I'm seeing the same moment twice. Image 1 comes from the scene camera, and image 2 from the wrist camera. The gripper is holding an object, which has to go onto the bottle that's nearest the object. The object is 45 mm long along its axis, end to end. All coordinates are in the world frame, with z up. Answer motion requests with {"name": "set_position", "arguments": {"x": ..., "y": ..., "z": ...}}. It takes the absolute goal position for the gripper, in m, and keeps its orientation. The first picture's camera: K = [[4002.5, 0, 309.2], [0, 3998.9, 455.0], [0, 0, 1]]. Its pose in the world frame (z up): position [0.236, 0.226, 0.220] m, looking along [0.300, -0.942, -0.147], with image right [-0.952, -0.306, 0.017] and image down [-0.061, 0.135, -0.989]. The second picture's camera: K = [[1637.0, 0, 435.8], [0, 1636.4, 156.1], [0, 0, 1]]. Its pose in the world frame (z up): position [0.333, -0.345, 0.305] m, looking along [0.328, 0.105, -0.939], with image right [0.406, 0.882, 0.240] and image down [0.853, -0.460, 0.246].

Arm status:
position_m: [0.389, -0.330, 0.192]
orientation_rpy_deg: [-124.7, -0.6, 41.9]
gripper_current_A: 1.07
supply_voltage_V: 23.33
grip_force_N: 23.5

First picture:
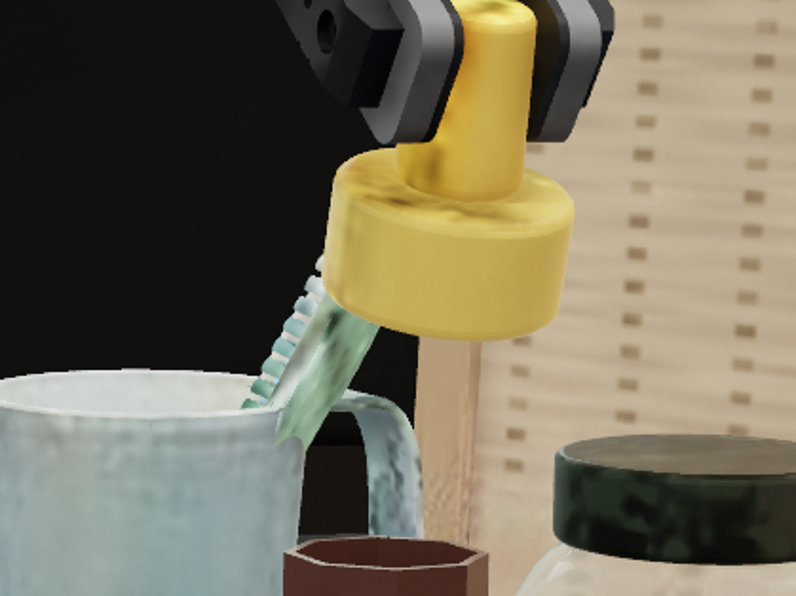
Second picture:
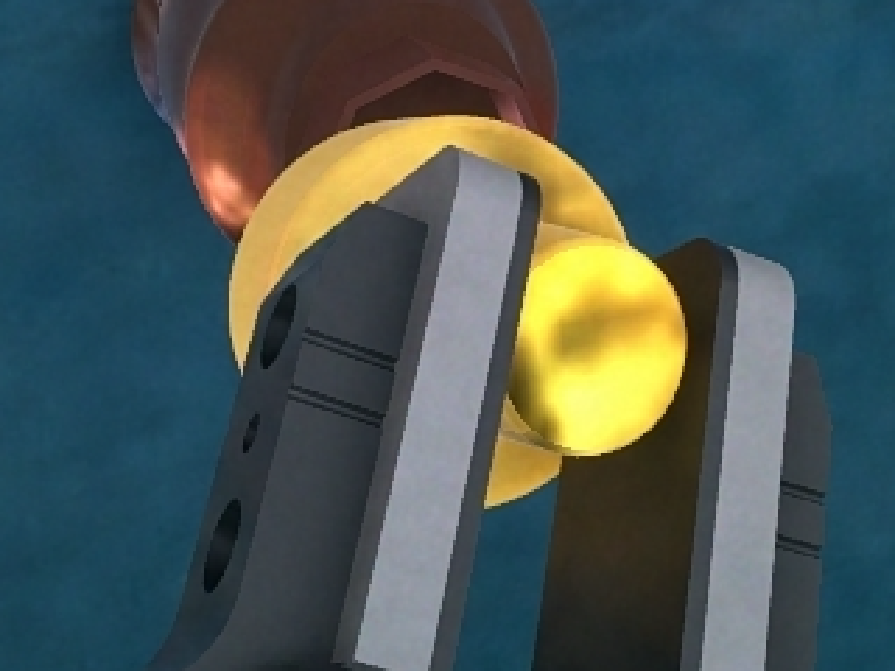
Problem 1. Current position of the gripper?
[0.389, -0.330, 0.192]

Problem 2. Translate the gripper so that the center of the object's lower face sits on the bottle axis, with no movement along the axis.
{"name": "set_position", "arguments": {"x": 0.393, "y": -0.318, "z": 0.192}}
